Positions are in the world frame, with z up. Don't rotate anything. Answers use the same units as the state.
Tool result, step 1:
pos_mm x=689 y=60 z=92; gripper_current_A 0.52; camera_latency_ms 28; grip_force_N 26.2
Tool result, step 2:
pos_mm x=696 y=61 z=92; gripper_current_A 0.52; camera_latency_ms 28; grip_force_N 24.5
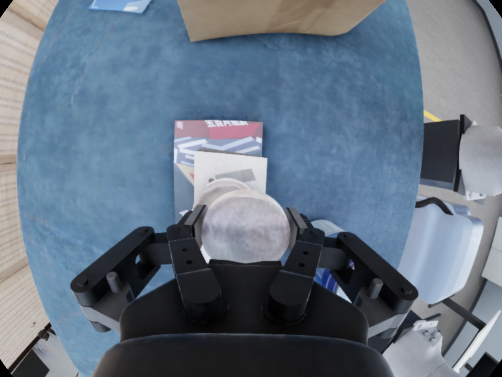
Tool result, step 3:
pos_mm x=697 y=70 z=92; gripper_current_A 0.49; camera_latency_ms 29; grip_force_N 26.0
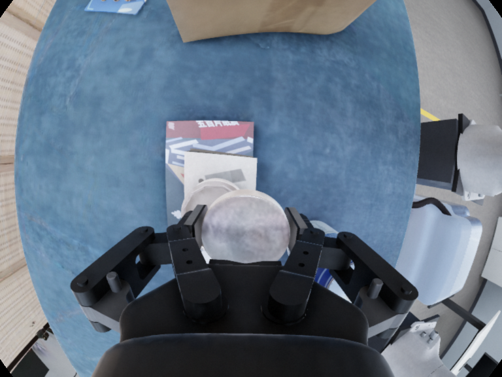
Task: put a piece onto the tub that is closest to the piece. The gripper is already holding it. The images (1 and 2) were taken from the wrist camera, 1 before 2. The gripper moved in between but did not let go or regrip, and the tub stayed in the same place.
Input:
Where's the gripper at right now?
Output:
x=697 y=70 z=92
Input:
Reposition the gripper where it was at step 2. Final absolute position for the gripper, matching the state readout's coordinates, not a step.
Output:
x=696 y=61 z=92
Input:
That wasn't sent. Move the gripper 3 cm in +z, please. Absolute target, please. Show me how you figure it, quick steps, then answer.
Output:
Now at x=697 y=70 z=92
Move by x=0 y=0 z=30
x: 697 + 0 = 697
y: 70 + 0 = 70
z: 92 + 30 = 122
=> x=697 y=70 z=122
